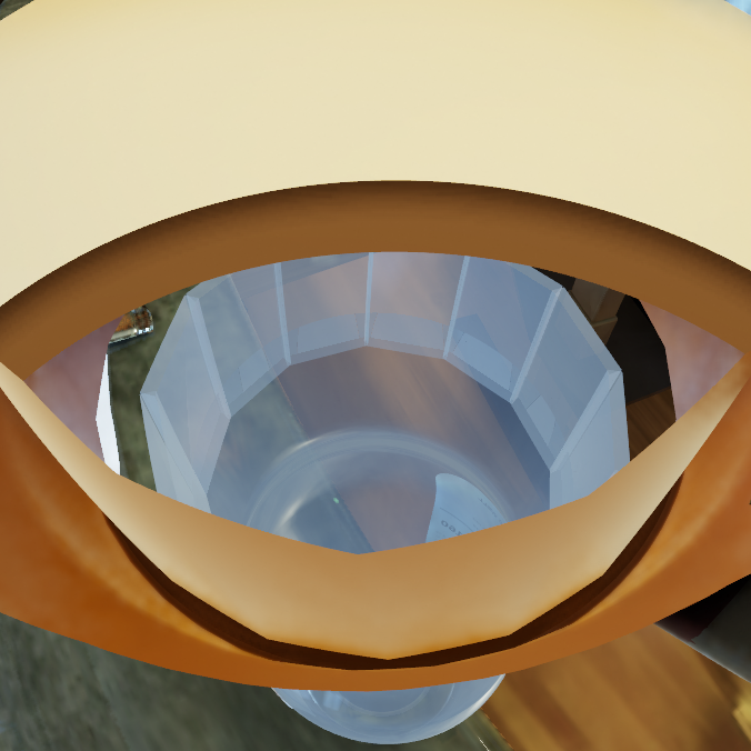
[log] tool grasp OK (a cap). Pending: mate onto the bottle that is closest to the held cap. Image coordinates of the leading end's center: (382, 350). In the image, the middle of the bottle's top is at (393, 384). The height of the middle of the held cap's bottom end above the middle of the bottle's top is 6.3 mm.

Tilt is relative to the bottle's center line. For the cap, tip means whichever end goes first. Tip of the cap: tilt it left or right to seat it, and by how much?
Left by 4°
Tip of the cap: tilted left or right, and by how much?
Right by 4°
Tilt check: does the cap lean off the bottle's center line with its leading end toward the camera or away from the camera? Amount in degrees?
2° toward
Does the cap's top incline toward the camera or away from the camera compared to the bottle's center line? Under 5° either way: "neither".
neither
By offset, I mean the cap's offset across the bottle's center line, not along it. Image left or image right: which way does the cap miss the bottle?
Image left
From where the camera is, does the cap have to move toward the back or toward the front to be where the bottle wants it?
back
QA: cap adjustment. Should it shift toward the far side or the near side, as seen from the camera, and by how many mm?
Far side, 1.3 mm
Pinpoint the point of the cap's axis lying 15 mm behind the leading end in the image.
(379, 173)
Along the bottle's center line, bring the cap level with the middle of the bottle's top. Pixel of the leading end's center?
(379, 397)
